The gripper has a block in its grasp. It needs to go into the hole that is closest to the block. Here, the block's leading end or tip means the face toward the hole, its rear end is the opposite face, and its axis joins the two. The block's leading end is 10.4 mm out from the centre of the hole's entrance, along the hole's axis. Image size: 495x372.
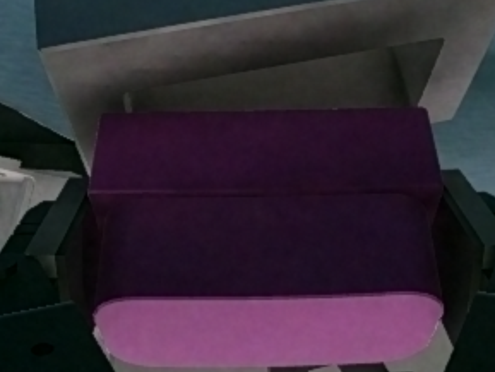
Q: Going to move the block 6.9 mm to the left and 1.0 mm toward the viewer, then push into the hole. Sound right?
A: Not yet. That move goes the wrong way. Tilt the block's rear end 9 degrees to the right and 16 degrees away from the viewer, pivoting on its leading end. Shift the block 6.9 mm to the right and 1.0 mm toward the viewer. Then push it straight in.
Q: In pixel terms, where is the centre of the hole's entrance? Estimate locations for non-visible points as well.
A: (285, 105)
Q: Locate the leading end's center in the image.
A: (263, 160)
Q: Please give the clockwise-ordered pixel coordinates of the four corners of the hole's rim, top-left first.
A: (121, 93), (446, 36), (413, 114), (140, 165)
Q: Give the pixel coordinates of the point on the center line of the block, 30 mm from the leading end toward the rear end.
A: (267, 291)
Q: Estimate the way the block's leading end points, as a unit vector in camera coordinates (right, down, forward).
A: [0.01, -0.71, 0.71]
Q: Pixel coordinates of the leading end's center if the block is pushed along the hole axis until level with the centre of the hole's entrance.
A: (253, 116)
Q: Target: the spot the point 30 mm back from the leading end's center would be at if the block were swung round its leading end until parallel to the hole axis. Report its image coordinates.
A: (297, 302)
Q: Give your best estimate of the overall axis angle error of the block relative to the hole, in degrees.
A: 18 degrees
